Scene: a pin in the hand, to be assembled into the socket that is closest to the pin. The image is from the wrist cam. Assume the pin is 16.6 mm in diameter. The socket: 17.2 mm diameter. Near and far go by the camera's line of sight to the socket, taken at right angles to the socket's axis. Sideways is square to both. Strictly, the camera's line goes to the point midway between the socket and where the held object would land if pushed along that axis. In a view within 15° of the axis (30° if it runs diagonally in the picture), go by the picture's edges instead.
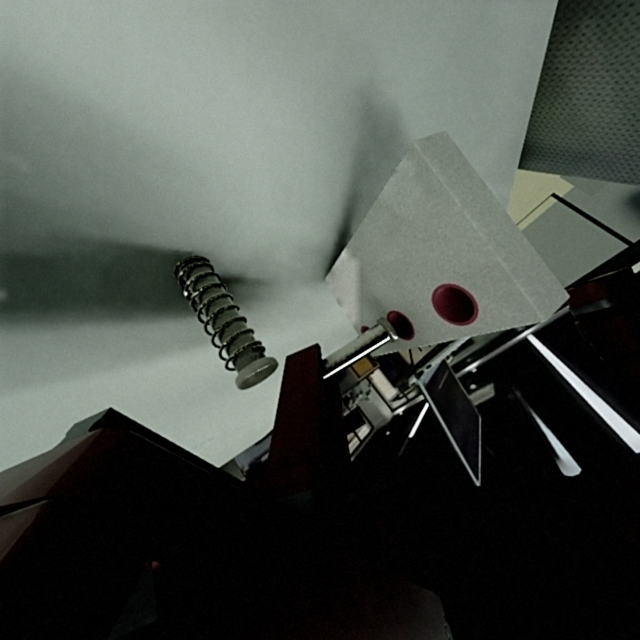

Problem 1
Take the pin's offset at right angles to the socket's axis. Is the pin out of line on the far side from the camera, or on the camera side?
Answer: On the camera side, 2 mm.
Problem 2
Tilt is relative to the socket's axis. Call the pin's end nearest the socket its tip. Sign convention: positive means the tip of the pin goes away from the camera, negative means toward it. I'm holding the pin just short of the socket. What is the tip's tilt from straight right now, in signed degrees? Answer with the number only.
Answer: -19
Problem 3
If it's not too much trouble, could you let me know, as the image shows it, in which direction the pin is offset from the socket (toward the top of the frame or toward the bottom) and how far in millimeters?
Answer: Toward the top of the frame, 2 mm
